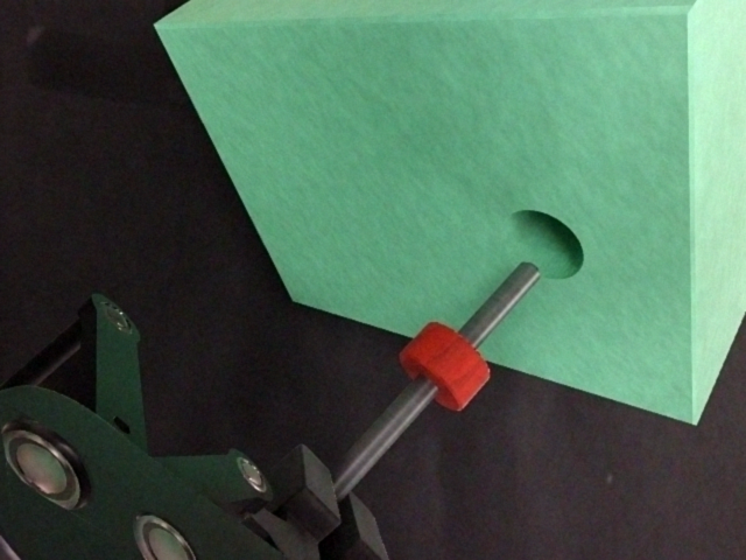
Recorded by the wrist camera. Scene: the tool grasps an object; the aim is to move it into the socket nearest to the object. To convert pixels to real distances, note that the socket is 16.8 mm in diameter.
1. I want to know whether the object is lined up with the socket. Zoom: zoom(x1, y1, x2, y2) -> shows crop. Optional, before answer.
zoom(270, 100, 660, 490)
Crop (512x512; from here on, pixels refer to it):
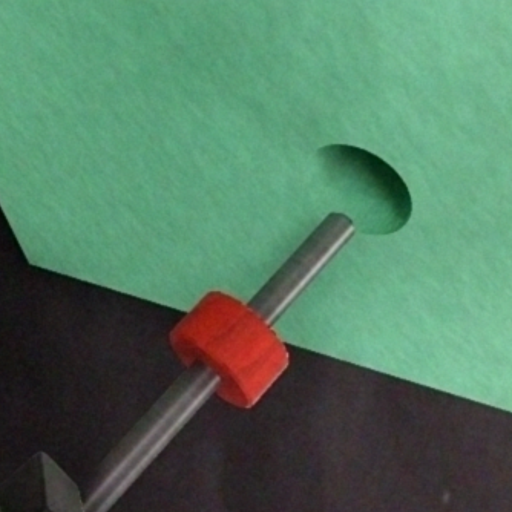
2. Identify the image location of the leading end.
[345, 219]
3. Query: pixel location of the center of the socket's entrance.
[356, 191]
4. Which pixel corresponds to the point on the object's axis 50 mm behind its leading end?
[96, 495]
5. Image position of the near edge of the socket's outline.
[379, 157]
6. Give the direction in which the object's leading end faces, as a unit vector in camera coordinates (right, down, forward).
[0.68, -0.68, 0.29]
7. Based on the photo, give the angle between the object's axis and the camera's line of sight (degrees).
63°
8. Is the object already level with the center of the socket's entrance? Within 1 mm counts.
no
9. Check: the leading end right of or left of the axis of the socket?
right
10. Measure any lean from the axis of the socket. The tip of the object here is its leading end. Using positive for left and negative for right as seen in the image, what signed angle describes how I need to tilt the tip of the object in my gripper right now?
7°
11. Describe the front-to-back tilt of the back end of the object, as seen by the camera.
Leaning away from the camera
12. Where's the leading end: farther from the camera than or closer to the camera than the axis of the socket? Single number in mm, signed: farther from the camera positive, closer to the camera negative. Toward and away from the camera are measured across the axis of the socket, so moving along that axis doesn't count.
-2.5
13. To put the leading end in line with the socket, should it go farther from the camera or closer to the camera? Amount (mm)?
farther, 2.5 mm
